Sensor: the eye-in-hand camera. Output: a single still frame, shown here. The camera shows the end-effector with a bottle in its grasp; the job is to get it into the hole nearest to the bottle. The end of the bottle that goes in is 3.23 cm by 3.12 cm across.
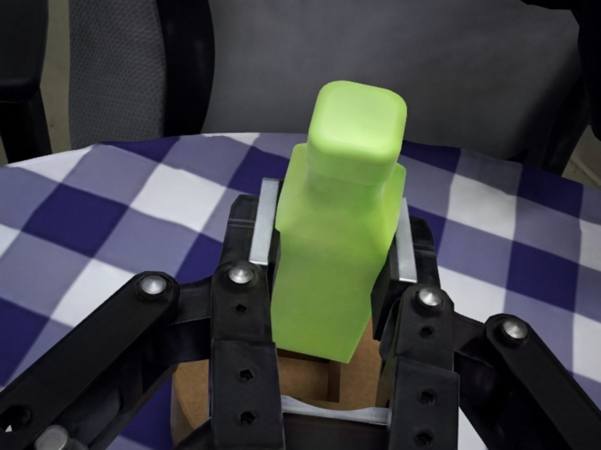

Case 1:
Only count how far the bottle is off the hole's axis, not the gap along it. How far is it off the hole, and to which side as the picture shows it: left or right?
0.6 mm to the left
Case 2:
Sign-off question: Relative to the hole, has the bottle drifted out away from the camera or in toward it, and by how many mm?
In toward the camera, 1.9 mm
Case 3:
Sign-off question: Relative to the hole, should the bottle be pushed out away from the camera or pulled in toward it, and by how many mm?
Out away from the camera, 1.9 mm
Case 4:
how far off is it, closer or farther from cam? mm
closer, 1.9 mm
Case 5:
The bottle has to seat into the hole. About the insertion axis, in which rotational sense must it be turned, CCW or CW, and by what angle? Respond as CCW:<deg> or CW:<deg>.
CCW:7
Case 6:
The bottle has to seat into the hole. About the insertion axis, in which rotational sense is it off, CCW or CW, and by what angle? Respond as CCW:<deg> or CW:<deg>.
CW:7
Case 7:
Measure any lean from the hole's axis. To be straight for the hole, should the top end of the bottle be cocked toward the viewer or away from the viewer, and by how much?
Away from the viewer, 14°
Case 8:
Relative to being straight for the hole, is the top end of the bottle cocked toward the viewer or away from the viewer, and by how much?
Toward the viewer, 14°
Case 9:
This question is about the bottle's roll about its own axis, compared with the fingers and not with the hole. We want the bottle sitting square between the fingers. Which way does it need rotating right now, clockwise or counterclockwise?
It needs rotating counterclockwise, by 6°.
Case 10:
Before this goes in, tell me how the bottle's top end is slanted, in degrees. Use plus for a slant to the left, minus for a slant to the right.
+2°
